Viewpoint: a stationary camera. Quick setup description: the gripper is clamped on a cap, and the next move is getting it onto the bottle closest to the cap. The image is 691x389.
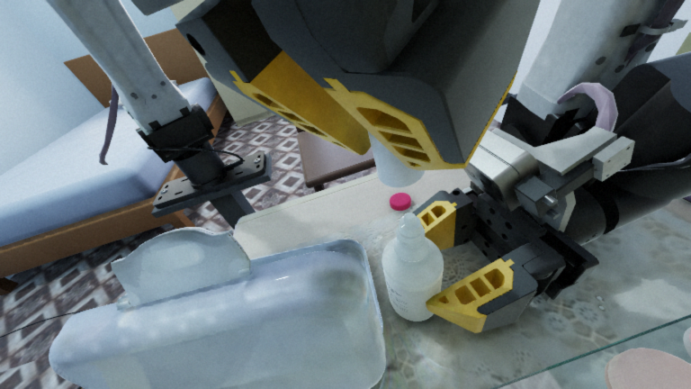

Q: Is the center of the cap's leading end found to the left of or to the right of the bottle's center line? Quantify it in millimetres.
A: Left, 3 mm

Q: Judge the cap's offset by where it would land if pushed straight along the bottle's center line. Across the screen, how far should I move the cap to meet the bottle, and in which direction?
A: 3 mm to the right

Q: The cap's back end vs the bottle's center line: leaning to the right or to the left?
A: Left

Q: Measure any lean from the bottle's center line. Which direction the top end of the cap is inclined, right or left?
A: It is inclined to the left.

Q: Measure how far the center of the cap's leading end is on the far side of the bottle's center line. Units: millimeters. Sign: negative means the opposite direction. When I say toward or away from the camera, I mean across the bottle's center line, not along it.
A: 2

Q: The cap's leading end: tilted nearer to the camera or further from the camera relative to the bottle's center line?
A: Further

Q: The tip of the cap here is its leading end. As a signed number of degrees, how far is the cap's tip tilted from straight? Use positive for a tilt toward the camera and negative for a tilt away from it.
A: -10.3°

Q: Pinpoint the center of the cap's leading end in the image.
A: (400,169)

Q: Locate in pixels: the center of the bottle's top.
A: (409,215)

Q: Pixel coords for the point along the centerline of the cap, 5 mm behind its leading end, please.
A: (399,162)

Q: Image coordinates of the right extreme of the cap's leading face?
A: (426,165)

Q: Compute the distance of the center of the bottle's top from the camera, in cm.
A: 14.8 cm

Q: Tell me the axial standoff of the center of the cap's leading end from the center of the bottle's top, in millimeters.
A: 34 mm

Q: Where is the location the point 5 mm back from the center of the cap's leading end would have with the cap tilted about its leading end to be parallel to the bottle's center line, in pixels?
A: (400,161)
